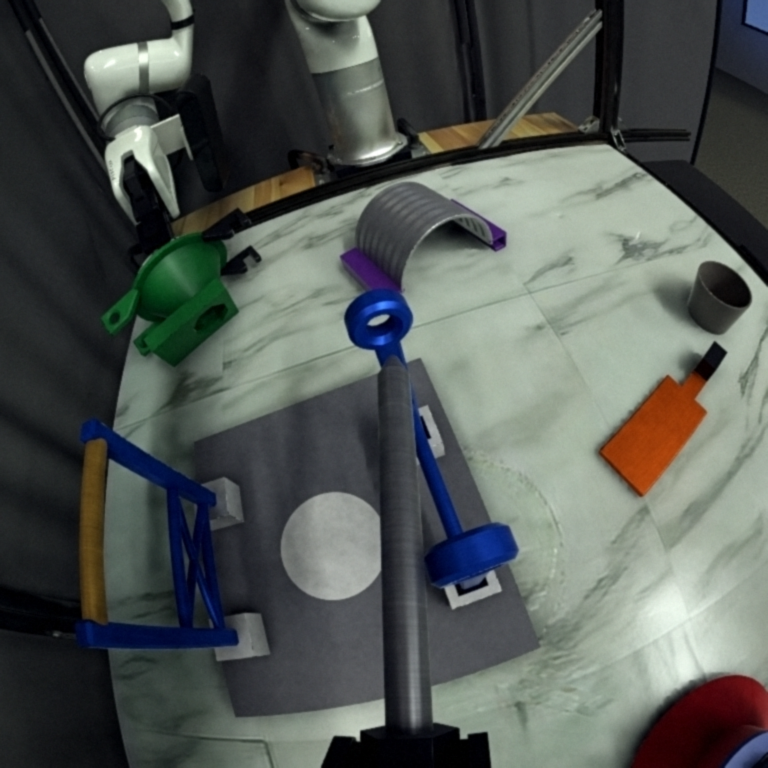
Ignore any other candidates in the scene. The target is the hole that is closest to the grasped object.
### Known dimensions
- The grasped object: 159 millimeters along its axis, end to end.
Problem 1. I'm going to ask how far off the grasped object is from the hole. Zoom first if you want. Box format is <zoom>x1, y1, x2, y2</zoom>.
<zoom>350, 260, 510, 420</zoom>
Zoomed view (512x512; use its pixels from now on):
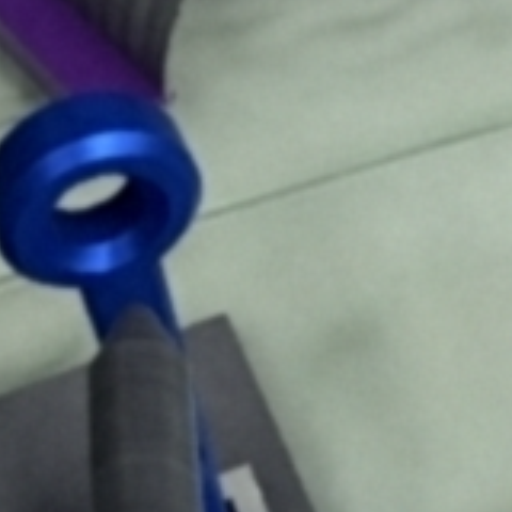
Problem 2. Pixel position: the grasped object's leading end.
(136, 314)
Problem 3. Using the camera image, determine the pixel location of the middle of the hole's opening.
(104, 224)
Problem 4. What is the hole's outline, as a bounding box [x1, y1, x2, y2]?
[42, 177, 164, 269]
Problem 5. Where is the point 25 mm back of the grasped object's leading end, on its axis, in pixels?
(144, 483)
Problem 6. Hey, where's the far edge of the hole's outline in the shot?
(119, 262)
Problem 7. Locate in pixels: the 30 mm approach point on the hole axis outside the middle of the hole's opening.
(178, 409)
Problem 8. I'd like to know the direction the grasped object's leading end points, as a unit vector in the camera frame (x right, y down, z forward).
[-0.02, -0.77, 0.64]
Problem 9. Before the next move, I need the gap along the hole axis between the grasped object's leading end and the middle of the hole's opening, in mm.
15 mm
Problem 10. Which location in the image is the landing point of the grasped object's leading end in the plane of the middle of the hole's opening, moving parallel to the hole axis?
(100, 224)
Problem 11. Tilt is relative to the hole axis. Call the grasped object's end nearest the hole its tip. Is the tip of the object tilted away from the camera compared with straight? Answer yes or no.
yes
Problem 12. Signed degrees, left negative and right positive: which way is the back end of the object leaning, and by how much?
-13°
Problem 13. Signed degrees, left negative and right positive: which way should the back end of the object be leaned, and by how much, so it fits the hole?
+13°
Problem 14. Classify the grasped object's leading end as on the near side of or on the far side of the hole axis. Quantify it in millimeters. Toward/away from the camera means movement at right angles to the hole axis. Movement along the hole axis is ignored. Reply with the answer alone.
0 mm
